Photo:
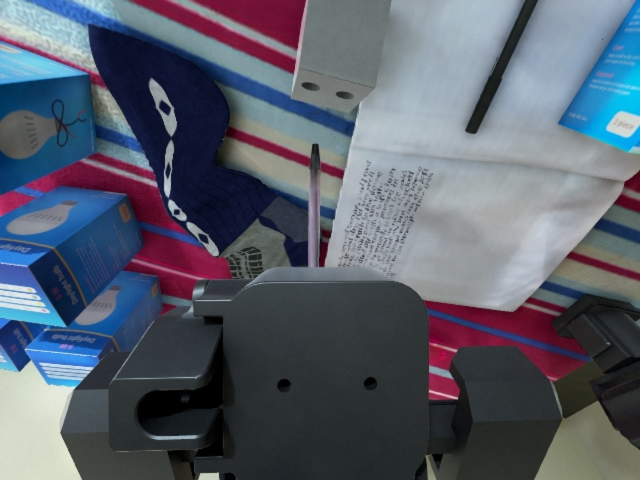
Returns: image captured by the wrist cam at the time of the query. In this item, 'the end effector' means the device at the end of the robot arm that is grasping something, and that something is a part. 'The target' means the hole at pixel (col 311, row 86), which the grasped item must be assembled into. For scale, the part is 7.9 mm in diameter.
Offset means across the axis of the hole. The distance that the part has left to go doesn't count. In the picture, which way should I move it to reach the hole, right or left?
left

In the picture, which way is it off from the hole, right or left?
right

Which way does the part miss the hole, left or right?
right

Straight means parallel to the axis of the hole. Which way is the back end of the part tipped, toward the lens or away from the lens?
Away from the lens

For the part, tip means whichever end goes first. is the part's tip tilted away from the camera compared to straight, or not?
no

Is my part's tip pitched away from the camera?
No.

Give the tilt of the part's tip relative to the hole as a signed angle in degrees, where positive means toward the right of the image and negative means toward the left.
-9°

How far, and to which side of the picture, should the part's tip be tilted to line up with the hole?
9° to the right

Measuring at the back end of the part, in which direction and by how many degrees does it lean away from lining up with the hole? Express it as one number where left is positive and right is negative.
-9°

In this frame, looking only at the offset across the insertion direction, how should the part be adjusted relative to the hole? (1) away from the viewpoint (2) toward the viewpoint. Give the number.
2
